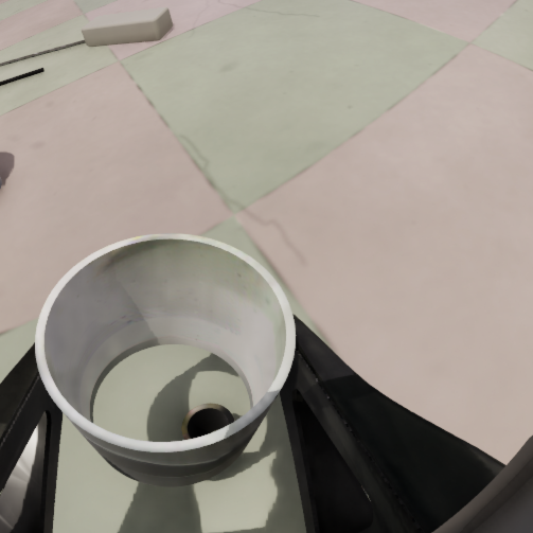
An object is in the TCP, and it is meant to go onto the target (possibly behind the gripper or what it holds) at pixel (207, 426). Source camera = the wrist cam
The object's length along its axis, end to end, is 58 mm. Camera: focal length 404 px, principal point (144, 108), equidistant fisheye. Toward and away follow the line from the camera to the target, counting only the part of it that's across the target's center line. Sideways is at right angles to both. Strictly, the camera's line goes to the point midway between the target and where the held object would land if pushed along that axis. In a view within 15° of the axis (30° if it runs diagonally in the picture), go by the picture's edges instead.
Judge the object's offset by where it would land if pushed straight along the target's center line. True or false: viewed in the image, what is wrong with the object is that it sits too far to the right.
False
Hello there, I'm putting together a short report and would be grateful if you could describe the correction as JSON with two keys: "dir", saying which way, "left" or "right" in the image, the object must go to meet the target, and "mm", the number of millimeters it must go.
{"dir": "right", "mm": 5.7}
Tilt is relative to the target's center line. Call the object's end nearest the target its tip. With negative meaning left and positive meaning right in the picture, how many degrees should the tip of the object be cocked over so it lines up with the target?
10°
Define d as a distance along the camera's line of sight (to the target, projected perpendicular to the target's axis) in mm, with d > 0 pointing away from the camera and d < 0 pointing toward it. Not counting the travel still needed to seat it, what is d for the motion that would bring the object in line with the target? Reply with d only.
-8.4
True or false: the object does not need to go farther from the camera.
True
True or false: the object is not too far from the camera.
False
